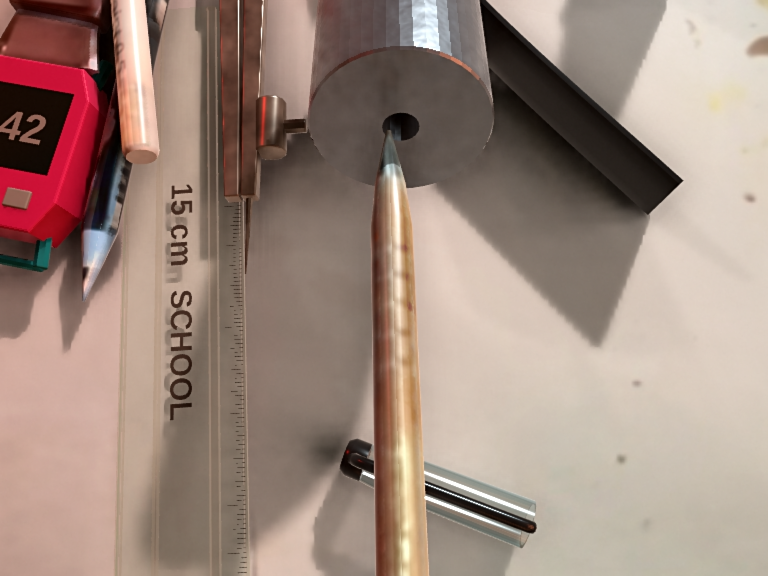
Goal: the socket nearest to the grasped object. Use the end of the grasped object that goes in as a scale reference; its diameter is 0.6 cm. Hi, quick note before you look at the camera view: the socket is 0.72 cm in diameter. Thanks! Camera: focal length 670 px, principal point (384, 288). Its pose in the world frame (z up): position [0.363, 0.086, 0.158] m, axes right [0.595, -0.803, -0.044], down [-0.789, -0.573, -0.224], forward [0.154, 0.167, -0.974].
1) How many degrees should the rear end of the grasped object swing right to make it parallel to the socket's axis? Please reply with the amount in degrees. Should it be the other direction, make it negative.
-1
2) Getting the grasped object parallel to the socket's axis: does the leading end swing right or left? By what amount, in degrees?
1 degree right
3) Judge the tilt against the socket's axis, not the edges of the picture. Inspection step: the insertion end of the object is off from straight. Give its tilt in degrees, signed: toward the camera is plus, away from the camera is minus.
7°
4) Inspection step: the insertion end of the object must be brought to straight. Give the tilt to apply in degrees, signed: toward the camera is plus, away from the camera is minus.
-7°
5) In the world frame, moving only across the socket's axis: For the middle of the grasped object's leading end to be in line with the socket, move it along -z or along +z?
-z
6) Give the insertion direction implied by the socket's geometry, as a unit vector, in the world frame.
[0.74, 0.57, -0.35]
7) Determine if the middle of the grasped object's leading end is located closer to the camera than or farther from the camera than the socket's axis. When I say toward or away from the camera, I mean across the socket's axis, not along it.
closer
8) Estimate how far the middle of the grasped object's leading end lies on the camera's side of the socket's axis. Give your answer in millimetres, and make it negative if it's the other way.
1
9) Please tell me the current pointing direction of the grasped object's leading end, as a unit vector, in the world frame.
[0.76, 0.60, -0.24]
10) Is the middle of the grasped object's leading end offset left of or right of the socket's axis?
left
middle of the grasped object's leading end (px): (388, 131)
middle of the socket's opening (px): (400, 127)
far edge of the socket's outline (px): (400, 140)
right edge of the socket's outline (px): (419, 126)
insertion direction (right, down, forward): [0.00, -0.83, 0.55]
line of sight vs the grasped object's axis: 50 degrees
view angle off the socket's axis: 43 degrees
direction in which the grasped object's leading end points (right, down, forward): [-0.02, -0.89, 0.45]
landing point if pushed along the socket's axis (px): (388, 124)
